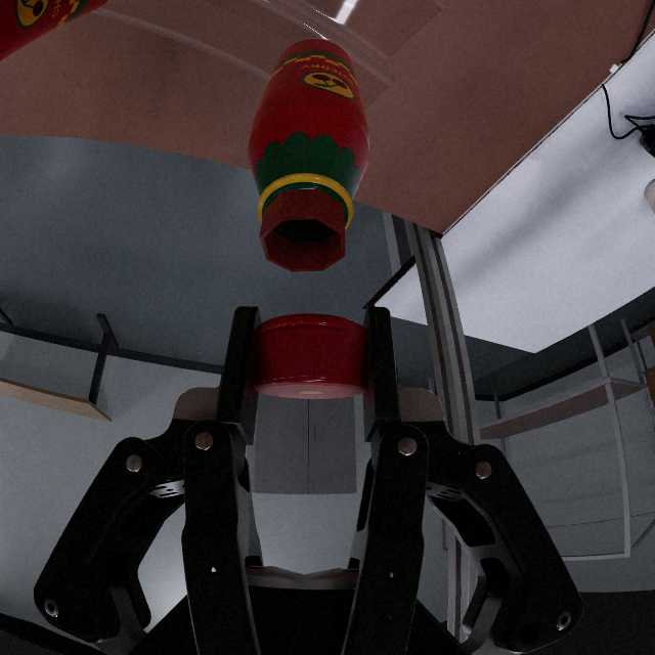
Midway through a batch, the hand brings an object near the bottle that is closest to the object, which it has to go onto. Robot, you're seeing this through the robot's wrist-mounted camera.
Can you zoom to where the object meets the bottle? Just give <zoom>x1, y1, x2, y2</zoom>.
<zoom>210, 140, 470, 400</zoom>
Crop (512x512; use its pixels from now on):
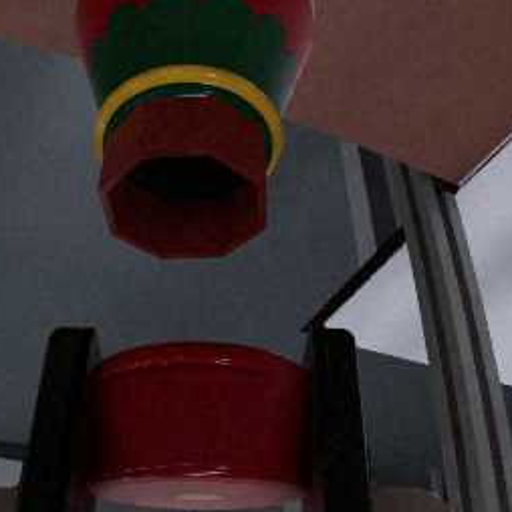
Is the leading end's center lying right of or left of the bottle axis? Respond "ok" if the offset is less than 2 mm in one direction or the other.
Right
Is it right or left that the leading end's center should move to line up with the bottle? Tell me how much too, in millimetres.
3.5 mm left
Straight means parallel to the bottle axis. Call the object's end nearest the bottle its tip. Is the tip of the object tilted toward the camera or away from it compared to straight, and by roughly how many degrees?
Toward the camera, 8°
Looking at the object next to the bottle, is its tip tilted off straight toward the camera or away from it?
Its tip is tilted off toward the camera.
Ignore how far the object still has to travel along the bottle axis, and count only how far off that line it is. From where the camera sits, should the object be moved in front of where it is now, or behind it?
in front
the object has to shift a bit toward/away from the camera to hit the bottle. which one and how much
toward, 8.3 mm
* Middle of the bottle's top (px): (184, 209)
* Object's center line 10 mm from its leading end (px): (199, 441)
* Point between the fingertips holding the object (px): (202, 362)
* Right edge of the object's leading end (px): (311, 383)
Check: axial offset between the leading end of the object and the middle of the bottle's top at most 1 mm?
No
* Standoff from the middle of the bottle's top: 28.7 mm
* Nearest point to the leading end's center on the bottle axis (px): (179, 355)
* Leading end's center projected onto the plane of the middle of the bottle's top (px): (203, 239)
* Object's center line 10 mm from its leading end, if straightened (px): (200, 438)
